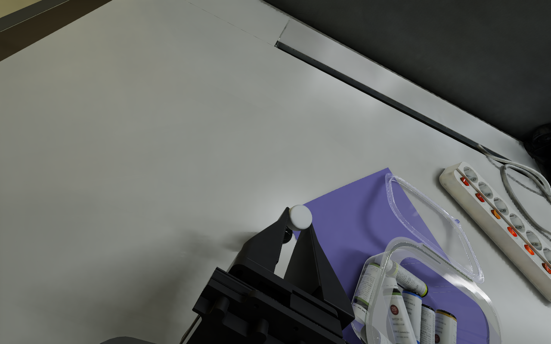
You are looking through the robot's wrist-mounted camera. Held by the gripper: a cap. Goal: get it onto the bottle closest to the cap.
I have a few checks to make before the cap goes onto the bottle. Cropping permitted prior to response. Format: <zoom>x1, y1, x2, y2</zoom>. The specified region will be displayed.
<zoom>230, 180, 330, 280</zoom>
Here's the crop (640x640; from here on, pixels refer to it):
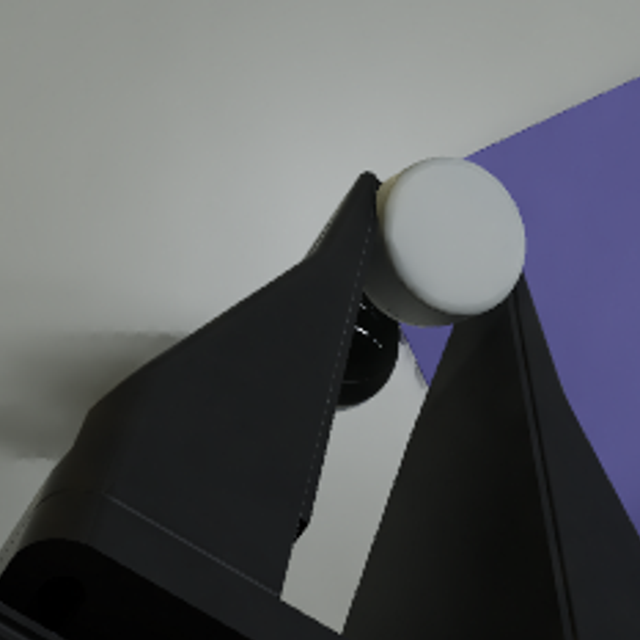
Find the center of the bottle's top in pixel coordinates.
(356, 330)
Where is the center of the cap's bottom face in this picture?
(418, 251)
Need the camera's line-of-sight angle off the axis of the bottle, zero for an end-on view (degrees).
22 degrees
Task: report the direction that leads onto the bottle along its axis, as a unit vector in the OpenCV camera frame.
[-0.30, 0.41, 0.86]
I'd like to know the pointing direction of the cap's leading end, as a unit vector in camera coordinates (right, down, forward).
[-0.29, 0.41, 0.87]
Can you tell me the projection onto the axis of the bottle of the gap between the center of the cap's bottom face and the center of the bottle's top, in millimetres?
40.6 mm
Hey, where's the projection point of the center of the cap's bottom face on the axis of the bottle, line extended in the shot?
(453, 290)
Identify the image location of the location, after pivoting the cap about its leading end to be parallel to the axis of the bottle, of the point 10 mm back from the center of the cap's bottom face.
(446, 237)
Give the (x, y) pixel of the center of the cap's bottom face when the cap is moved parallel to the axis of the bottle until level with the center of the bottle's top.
(327, 297)
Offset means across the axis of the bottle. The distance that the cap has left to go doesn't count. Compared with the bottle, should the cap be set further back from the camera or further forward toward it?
Further back
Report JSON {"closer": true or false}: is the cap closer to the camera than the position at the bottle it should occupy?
{"closer": true}
